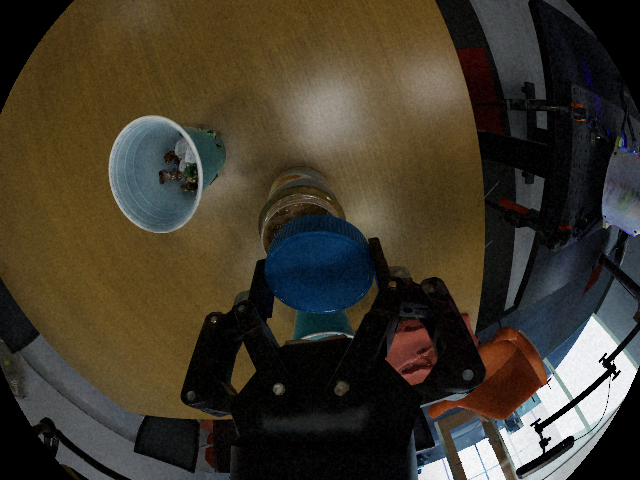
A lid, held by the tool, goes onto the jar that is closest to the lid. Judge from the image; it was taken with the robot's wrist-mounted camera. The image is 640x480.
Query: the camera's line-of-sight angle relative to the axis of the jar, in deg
28
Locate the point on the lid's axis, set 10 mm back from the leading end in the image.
[319, 269]
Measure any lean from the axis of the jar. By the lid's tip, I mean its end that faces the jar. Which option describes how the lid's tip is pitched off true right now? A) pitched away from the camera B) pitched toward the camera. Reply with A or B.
B
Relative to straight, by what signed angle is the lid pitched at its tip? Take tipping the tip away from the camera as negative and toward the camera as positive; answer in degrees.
+5°
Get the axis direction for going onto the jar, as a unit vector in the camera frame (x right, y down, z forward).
[-0.08, -0.46, 0.88]
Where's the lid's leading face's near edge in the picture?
[315, 214]
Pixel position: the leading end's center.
[319, 260]
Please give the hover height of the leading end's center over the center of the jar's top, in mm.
18.2
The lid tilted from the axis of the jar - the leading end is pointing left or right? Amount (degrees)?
6 degrees right
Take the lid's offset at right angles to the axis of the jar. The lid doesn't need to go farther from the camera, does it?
No, it doesn't.
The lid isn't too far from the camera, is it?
Yes, it is.
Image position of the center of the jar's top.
[302, 241]
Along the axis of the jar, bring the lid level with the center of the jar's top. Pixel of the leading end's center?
[317, 247]
